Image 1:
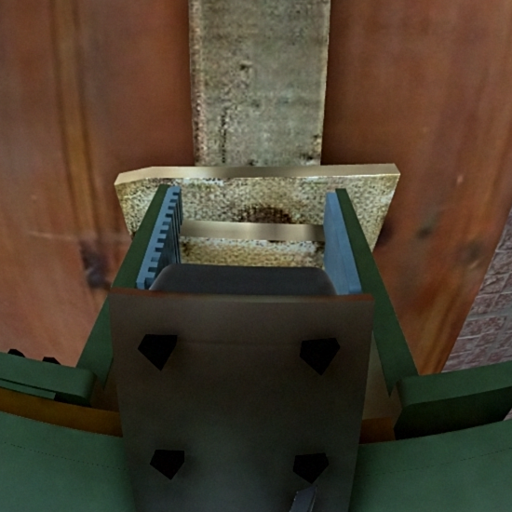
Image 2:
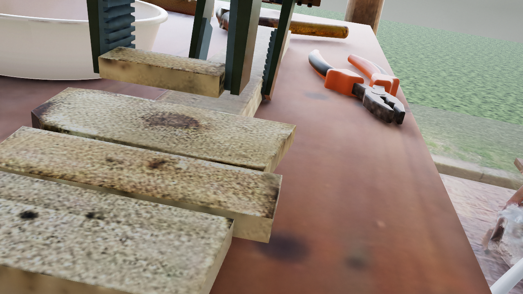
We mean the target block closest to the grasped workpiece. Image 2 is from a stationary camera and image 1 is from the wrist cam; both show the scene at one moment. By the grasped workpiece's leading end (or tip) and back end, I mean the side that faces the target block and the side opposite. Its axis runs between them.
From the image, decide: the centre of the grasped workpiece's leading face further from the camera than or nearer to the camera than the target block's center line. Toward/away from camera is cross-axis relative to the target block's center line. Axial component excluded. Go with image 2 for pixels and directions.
further
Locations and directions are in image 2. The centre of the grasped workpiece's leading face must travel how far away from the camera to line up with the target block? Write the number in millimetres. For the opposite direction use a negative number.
-8
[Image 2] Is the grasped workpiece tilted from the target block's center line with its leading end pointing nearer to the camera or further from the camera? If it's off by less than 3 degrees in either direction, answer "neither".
further
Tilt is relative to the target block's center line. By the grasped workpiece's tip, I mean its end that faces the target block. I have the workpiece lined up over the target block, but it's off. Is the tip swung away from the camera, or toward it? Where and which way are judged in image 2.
Away from the camera.
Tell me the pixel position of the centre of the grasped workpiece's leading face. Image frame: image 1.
(251, 240)
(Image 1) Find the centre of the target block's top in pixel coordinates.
(257, 233)
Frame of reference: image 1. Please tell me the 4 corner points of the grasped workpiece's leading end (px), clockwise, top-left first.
(178, 218), (325, 223), (319, 257), (181, 253)
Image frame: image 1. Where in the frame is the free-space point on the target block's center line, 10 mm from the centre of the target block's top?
(258, 249)
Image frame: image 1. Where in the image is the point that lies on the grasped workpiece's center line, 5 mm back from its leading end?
(251, 249)
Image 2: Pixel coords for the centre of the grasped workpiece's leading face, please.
(166, 81)
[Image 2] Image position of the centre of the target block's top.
(164, 122)
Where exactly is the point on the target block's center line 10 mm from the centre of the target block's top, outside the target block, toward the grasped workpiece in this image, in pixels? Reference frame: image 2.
(165, 99)
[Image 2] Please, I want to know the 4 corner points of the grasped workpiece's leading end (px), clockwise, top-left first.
(99, 78), (119, 65), (230, 84), (219, 98)
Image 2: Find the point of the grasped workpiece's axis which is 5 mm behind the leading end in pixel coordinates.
(166, 69)
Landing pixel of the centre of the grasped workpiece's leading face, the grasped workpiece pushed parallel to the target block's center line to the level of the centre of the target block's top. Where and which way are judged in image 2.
(165, 115)
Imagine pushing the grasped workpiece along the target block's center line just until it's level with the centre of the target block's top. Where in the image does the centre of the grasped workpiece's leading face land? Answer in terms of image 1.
(251, 216)
